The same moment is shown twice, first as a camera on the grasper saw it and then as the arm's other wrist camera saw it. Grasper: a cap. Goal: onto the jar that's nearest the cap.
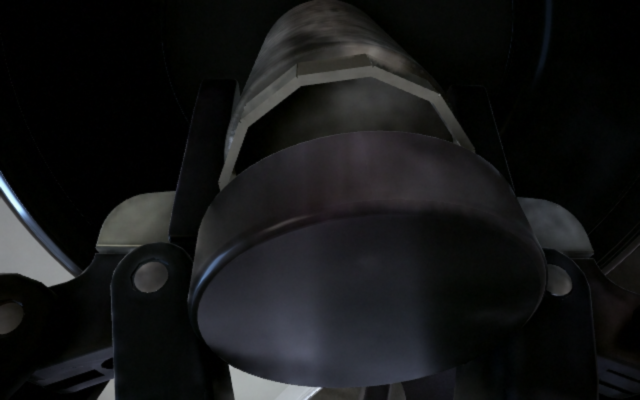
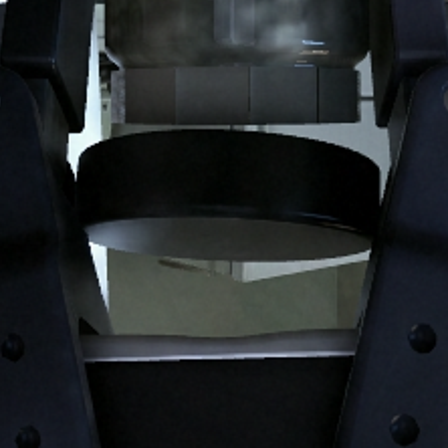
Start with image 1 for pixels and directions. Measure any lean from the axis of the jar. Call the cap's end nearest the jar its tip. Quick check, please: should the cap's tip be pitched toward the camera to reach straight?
No
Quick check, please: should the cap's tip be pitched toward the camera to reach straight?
No
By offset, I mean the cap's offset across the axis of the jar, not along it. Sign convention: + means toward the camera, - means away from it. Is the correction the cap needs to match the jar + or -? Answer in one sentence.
The correction is +.
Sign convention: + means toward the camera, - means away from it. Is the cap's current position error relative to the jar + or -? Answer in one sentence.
The error is -.
